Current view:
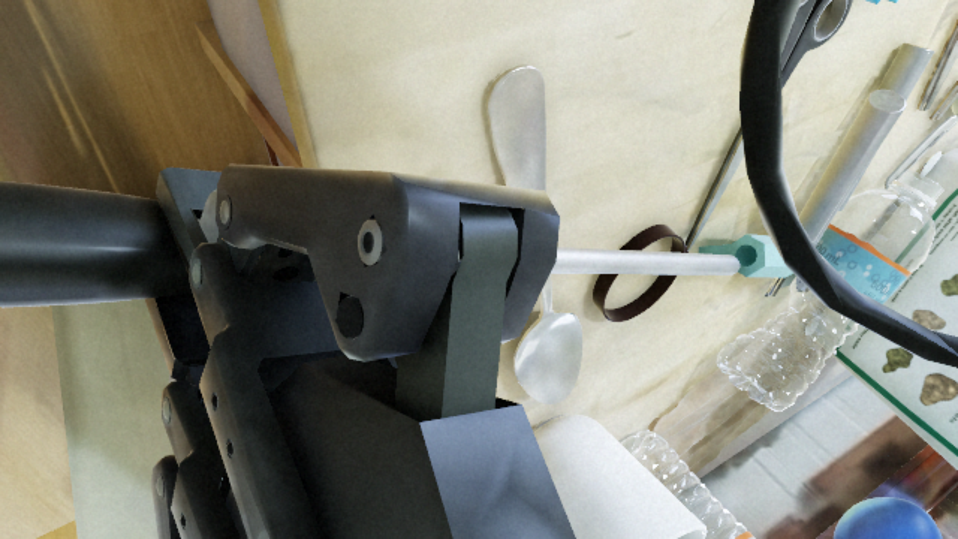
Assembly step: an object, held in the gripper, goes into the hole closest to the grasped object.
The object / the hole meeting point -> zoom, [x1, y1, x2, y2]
[650, 190, 800, 340]
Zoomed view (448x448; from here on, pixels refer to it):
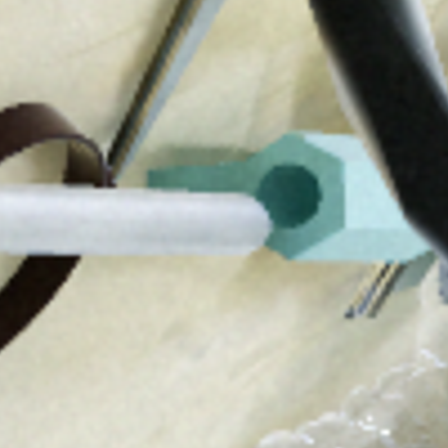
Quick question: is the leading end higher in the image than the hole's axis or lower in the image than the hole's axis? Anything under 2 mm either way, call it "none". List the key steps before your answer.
Leading end at (247, 225), hole at (288, 195)
Gap along the axis ≈ 14.7 mm
Pushed straight in, it lands at (287, 226)
Its miss has a component of 30.5 px toward the bottom of the picture
Scale that way ≈ 5.49 px/mm
Offset = 30.5 / 5.49 = 5.6 mm
Answer: Lower
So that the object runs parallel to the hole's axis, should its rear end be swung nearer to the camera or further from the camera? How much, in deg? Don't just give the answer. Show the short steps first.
Leading end at (247, 225)
50 mm back along its center line: (86, 220)
If it were straight, that would be at (90, 220)
The difference has a component of 4.3 px further from the camera
At about 5.62 px/mm, that's 4.3 / 5.62 = 0.8 mm
Its rear end leans asin(0.8 / 50) = 1° that way, so its leading end points nearer to the camera
Answer: 1° nearer
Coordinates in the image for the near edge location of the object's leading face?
(273, 226)
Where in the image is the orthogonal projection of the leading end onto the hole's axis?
(248, 193)
